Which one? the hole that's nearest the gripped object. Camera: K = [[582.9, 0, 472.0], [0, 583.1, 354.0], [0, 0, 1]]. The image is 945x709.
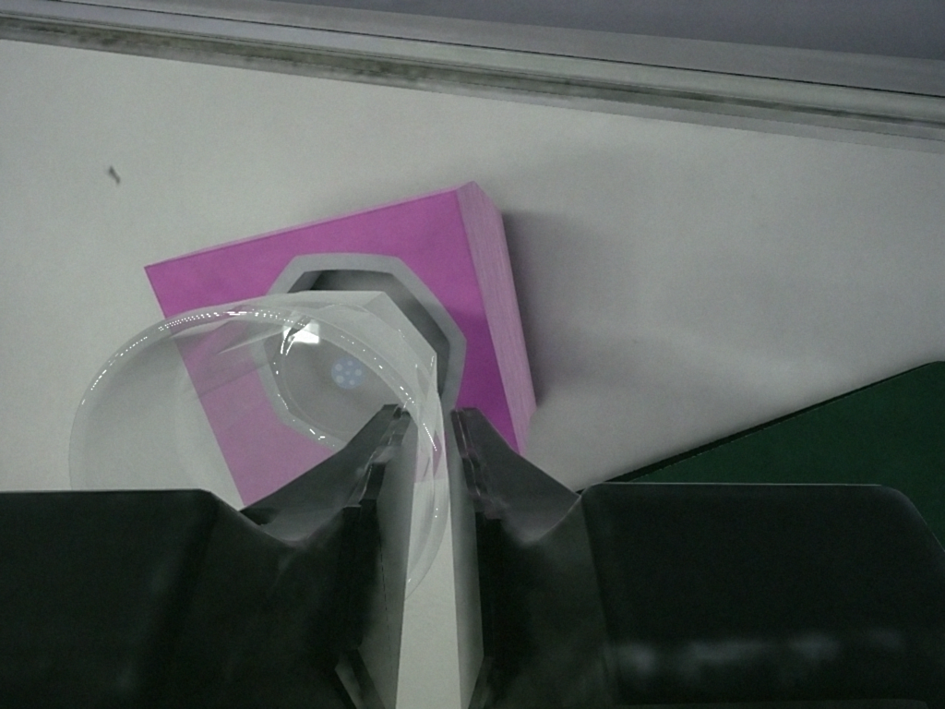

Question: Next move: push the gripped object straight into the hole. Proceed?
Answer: No. Swing the gripped object's tail end 7° left and 5° down in the image, pivoting on its leading end. Then guide it straight in.
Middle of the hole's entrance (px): (355, 360)
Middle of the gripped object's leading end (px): (348, 371)
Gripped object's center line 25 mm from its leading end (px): (331, 394)
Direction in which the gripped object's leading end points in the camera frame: [0.02, -0.27, 0.96]
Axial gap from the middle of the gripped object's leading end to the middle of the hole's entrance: 8.9 mm
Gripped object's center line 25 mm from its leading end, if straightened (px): (322, 399)
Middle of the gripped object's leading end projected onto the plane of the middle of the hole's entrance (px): (356, 363)
